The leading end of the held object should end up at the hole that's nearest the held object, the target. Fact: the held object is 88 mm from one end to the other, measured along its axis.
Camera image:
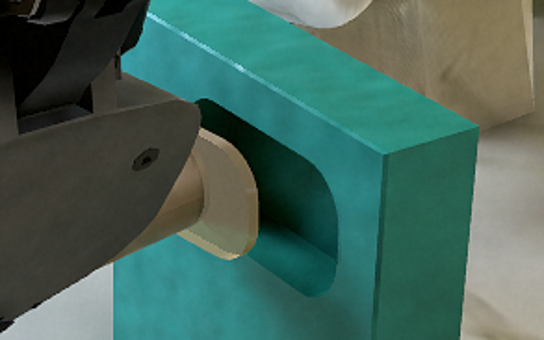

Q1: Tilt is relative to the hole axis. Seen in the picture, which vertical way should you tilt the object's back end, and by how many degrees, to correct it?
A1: Up, 6°
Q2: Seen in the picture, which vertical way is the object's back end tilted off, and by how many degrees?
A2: Down, 6°
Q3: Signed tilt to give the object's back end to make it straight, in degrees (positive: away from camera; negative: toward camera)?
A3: +4°
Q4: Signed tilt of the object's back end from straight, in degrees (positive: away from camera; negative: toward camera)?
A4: -4°
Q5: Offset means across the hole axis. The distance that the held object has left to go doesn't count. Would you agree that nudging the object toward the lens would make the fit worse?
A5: No
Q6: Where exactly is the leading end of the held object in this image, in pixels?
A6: (177, 171)
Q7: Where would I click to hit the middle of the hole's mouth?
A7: (256, 196)
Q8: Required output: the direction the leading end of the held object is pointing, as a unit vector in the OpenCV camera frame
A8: [0.73, -0.34, 0.59]
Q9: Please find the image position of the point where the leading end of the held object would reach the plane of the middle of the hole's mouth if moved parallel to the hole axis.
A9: (205, 163)
